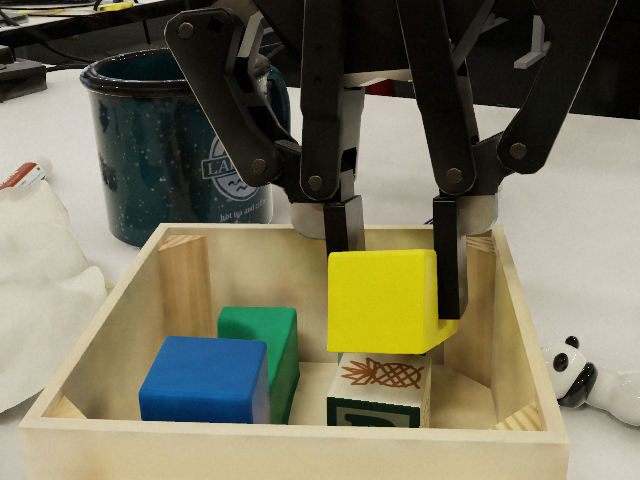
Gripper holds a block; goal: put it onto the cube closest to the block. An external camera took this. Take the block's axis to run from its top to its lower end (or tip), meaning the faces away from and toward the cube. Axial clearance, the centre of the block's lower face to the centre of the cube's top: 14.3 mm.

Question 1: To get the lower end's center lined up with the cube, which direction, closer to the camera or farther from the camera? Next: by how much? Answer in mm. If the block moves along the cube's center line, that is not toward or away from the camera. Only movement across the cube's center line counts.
farther, 3 mm

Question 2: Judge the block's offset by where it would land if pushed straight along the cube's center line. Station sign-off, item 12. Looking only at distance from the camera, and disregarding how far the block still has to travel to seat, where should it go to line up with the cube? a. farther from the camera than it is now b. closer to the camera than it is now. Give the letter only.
a

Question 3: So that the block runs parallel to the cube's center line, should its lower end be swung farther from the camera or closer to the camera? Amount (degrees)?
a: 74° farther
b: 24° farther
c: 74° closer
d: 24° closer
b

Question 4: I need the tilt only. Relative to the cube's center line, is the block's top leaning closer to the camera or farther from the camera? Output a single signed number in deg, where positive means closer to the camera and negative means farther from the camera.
-24

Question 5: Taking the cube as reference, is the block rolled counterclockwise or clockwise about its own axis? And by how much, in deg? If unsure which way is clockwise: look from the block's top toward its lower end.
clockwise, 3°

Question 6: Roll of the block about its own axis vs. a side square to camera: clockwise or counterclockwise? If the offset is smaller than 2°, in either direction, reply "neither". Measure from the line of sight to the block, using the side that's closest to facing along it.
clockwise
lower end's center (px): (397, 341)
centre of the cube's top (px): (380, 374)
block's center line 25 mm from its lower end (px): (396, 262)
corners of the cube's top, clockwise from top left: (345, 346), (433, 355), (421, 407), (323, 396)
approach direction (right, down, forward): [0.04, 0.92, 0.40]
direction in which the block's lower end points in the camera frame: [0.02, 1.00, -0.01]
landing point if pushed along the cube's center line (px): (397, 380)
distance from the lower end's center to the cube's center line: 6 mm
